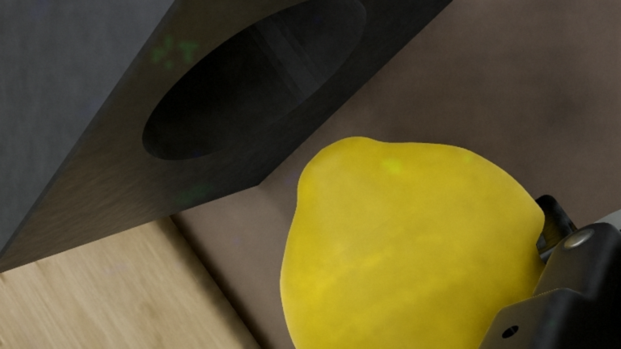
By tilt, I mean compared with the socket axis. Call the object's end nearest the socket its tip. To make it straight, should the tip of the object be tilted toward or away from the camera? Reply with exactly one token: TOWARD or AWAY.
AWAY
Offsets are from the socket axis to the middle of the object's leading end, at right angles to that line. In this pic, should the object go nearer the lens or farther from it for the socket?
Farther
